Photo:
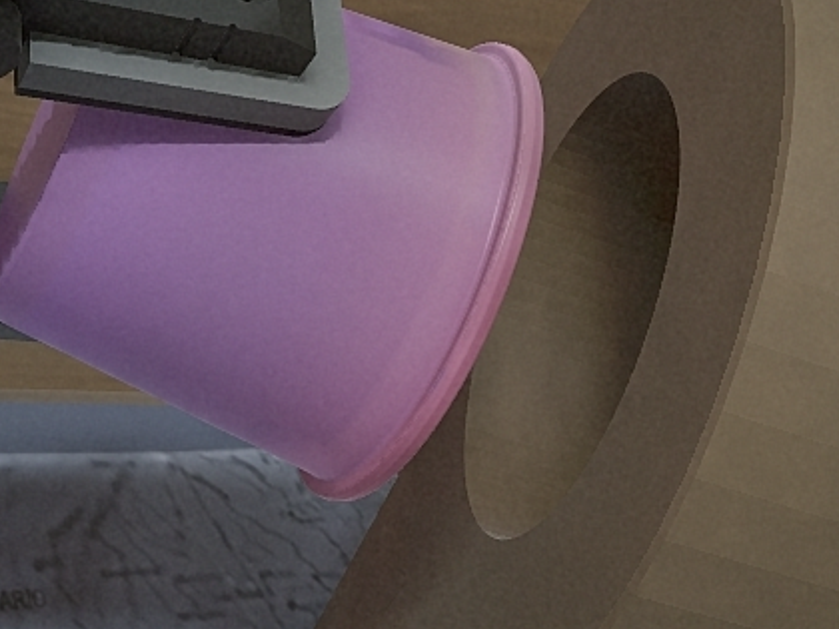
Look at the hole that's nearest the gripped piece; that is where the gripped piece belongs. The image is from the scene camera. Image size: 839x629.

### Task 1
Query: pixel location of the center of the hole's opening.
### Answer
(561, 301)
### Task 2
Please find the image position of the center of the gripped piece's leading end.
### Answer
(419, 272)
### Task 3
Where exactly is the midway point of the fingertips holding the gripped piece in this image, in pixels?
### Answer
(217, 172)
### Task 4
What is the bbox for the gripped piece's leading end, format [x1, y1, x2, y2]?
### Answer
[311, 50, 547, 504]
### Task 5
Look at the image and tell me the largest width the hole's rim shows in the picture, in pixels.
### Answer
490 px
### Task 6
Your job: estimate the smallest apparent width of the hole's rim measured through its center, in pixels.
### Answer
158 px
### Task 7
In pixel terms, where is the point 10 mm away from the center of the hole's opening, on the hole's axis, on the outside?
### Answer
(497, 280)
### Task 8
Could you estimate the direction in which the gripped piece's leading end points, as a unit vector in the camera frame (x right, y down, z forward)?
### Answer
[0.86, 0.36, 0.36]
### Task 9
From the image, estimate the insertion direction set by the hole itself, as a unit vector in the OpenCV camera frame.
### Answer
[0.91, 0.31, 0.28]
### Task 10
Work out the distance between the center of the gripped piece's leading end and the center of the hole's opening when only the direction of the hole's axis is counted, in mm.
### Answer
20.0 mm
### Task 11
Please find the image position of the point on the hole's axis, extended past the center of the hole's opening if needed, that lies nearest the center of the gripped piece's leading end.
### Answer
(431, 258)
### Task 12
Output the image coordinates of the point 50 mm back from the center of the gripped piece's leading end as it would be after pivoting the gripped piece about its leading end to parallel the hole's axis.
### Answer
(69, 156)
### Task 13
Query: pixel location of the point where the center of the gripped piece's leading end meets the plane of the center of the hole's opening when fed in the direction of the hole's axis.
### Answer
(547, 314)
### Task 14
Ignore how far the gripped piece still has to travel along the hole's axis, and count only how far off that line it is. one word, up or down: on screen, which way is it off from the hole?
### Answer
down
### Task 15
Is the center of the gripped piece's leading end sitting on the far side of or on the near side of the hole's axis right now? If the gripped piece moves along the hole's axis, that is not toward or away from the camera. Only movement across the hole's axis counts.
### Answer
far side
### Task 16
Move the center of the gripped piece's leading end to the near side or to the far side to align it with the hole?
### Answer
near side
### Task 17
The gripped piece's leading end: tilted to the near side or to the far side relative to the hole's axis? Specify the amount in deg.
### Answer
far side, 5°
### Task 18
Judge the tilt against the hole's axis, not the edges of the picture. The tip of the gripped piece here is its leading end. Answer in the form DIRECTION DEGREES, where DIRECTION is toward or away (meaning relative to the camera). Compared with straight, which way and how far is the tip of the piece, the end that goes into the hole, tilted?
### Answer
away 5
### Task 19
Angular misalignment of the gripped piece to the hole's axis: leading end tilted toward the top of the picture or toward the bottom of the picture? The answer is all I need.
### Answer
down
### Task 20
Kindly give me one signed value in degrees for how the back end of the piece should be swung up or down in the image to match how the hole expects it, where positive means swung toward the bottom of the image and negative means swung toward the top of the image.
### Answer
+4°
